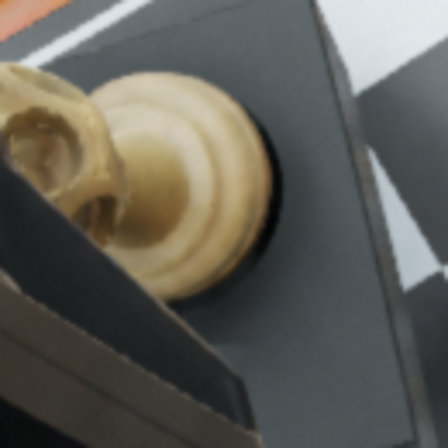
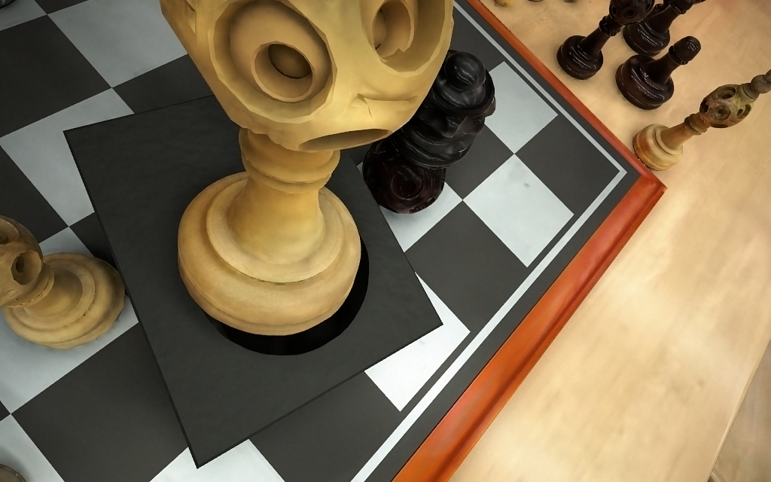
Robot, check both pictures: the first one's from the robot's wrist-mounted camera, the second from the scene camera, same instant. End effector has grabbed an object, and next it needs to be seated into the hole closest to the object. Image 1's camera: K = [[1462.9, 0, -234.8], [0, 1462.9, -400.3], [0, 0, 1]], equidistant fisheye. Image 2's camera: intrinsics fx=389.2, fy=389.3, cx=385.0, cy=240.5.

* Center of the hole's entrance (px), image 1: (159, 198)
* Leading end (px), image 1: (164, 188)
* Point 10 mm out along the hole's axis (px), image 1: (143, 182)
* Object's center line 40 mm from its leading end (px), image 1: (44, 184)
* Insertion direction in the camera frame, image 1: [0.47, 0.59, 0.65]
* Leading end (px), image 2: (274, 257)
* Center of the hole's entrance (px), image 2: (287, 266)
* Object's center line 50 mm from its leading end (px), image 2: (318, 36)
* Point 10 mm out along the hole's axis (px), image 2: (288, 253)
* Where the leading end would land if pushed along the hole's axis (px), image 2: (274, 266)
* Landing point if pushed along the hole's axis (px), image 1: (176, 200)
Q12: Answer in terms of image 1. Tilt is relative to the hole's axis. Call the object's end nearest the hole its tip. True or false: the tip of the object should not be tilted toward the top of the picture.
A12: True
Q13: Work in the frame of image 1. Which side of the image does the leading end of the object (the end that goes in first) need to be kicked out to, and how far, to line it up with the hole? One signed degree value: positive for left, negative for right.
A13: 11°
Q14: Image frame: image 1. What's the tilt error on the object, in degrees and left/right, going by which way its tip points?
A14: 11° right
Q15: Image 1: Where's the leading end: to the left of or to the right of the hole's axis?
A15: Right
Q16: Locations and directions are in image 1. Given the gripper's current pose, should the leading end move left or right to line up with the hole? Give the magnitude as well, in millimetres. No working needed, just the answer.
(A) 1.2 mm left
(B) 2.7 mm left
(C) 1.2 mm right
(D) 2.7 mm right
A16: B
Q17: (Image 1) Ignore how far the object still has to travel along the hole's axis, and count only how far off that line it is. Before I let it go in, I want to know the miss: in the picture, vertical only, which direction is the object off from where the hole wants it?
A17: Down
